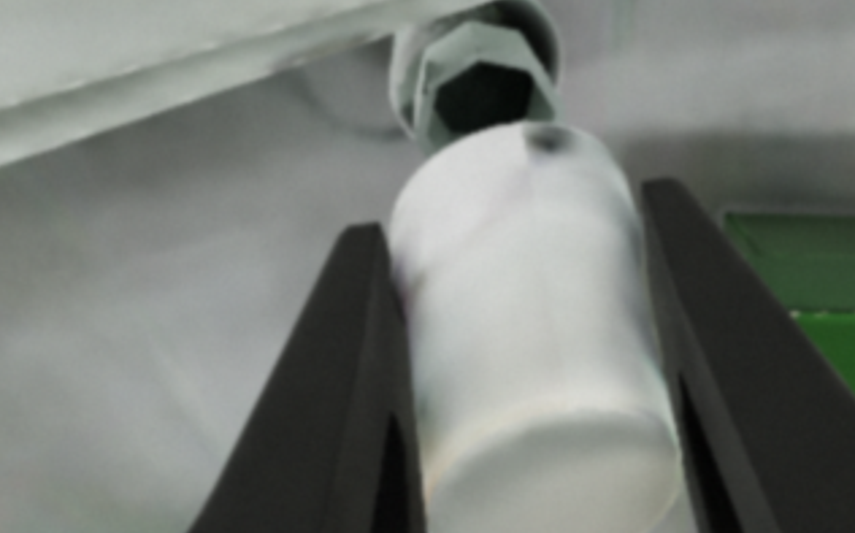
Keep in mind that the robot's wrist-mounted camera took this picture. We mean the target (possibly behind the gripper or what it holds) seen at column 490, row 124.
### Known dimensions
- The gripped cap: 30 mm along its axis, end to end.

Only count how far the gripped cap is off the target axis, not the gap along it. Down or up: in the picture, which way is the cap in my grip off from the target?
down
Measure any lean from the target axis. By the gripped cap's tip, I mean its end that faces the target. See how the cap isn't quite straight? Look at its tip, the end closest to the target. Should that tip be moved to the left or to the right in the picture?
Right
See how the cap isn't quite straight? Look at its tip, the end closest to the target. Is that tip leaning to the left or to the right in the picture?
Left
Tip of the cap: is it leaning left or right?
Left.
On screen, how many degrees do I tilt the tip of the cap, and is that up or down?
24.0°, down
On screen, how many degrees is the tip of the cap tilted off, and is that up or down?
24.0°, up
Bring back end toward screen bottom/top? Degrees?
Toward screen top, 24.0°
